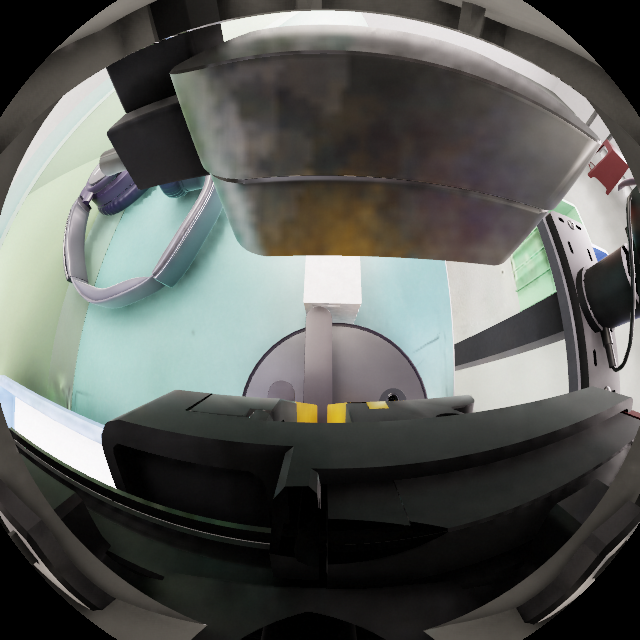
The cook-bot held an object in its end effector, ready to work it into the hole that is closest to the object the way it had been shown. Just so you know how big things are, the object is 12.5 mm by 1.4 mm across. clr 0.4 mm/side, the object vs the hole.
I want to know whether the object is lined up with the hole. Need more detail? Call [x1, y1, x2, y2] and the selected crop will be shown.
[270, 280, 380, 390]
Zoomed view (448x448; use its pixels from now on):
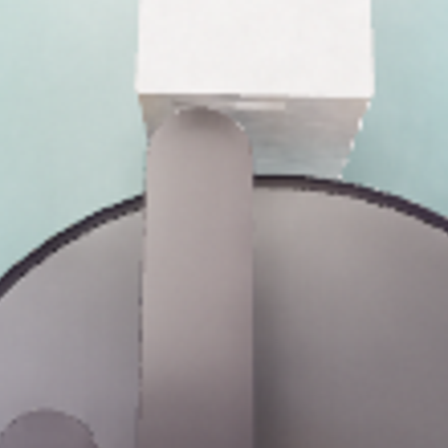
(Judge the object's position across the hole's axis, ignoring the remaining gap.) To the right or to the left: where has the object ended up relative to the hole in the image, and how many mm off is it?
To the left, 3.4 mm
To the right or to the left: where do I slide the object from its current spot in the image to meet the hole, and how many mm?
To the right, 3.4 mm
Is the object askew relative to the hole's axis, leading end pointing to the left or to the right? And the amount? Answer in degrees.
left, 1°
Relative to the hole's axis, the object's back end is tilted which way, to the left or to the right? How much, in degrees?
right, 1°
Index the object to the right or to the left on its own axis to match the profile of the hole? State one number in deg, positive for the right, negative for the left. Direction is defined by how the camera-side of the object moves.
-3
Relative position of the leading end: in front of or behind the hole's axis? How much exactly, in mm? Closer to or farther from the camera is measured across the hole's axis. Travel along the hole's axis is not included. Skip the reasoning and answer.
behind, 0.3 mm
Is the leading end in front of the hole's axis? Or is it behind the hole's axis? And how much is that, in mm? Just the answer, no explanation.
behind, 0.3 mm
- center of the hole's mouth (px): [228, 104]
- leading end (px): [199, 109]
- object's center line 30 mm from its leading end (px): [196, 361]
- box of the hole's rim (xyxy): [172, 100, 285, 109]
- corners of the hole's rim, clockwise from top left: [172, 100], [285, 102], [284, 109], [172, 106]
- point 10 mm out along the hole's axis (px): [227, 186]
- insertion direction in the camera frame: [0.03, -0.96, 0.29]
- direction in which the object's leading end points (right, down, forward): [0.01, -0.93, 0.37]
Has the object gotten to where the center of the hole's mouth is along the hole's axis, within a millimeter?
yes
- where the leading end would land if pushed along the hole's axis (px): [200, 104]
